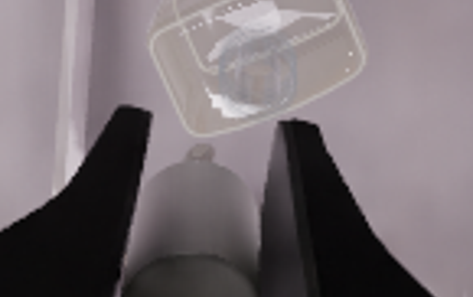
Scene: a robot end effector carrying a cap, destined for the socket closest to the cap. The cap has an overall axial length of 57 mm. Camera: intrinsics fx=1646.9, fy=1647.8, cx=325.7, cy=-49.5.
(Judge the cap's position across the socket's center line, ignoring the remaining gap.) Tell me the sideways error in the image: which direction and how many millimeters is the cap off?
Left, 8 mm

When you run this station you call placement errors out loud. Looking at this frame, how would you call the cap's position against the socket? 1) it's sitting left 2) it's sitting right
1

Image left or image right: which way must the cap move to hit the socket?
Image right

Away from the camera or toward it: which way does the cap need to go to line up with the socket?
toward

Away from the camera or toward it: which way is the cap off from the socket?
away

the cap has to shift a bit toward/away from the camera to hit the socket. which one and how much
toward, 8 mm
